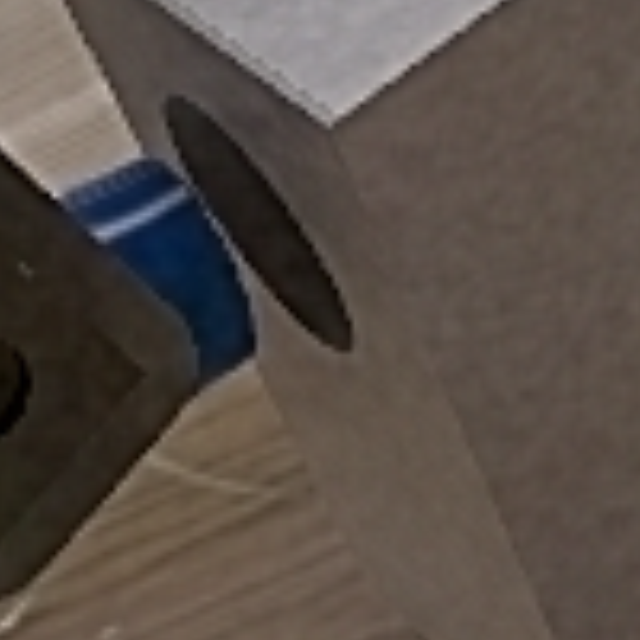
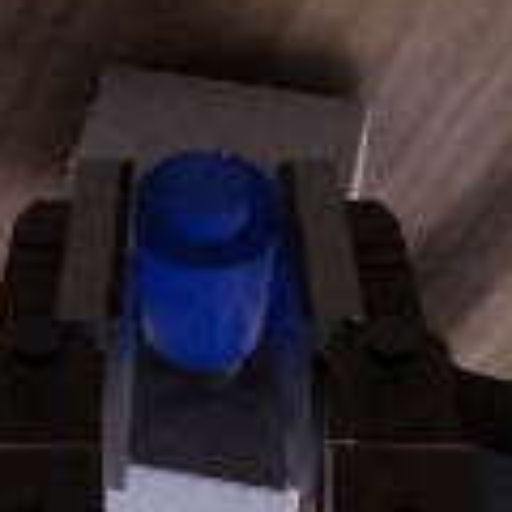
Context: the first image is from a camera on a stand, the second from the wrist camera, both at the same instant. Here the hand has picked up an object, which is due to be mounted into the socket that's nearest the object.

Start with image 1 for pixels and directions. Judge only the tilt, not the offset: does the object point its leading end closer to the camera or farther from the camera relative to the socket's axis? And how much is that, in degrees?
Farther, 4°

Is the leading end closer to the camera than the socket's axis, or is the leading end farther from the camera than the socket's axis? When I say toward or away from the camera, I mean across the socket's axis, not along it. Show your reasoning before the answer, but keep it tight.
Image 1: leading end at (199, 257), socket at (257, 225)
Image 2: leading end at (203, 320), socket at (163, 348)
Let g be the gap along the axis, d the offset away from image 1's camera, and s the offset downward in image 1
s ≈ -0.6 mm
In image 1 it looks 4.3 mm out along the axis: 0.98 g + 0.21 d = 4.3
In image 2 it looks 5.1 mm across the axis (right is positive): 0.89 d - 0.45 s = 5.1
Solving: g = 3.2 mm, d = 5.4 mm
So: Farther

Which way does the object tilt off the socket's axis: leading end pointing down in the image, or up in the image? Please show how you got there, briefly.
Leading end at (199, 257)
10 mm back along its center line: (69, 328)
If it were straight, that would be at (78, 345)
The difference has a component of 19.4 px up in the image
At about 15.22 px/mm, that's 19.4 / 15.22 = 1.3 mm
Its tail end leans asin(1.3 / 10) = 7° that way, so its leading end points down in the image
So: Down
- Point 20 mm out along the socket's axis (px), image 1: (5, 410)
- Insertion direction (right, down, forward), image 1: [0.80, -0.59, 0.06]
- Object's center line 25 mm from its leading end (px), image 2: (206, 200)
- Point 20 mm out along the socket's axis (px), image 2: (164, 238)
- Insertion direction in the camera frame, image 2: [-0.02, 0.70, 0.71]
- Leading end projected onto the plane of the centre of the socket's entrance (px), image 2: (202, 337)
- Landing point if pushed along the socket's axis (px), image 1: (238, 228)

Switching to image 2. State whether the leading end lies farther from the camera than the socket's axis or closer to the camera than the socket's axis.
Farther

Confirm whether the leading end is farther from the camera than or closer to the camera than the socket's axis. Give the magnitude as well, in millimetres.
Farther, 2.0 mm

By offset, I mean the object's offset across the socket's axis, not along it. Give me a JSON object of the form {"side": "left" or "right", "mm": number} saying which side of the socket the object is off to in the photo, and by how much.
{"side": "right", "mm": 5.0}

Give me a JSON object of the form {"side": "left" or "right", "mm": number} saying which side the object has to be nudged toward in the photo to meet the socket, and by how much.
{"side": "left", "mm": 5.0}

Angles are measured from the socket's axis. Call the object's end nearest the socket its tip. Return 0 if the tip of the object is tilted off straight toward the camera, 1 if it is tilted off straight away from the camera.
1
